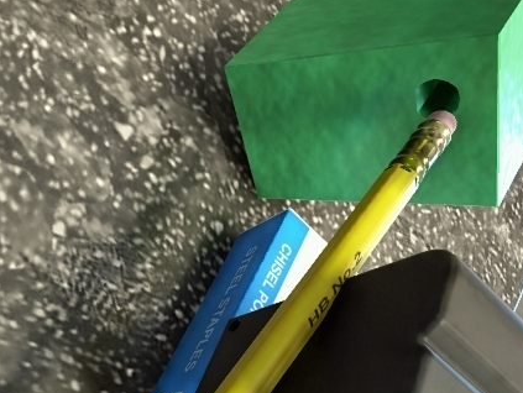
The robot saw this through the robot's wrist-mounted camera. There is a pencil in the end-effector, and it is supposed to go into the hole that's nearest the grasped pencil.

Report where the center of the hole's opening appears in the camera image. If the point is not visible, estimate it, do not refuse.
(435,100)

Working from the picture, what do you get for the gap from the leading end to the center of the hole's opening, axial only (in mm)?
5.2 mm

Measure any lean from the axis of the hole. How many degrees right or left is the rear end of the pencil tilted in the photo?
2° left.

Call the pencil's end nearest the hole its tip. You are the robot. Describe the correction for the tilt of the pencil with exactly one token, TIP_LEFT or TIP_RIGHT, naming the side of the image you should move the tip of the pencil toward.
TIP_LEFT

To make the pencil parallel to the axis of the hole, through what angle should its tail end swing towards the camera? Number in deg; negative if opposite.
6

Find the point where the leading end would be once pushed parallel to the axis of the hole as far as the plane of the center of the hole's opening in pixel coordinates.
(451,109)

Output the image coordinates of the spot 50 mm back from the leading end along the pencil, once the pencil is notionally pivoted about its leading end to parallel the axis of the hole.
(347,266)

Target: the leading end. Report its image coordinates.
(442,121)

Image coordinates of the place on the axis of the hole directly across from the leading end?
(427,112)

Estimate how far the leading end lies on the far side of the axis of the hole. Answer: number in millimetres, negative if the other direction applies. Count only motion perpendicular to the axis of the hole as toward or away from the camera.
0.3

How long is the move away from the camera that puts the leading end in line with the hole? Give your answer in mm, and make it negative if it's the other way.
-0.3
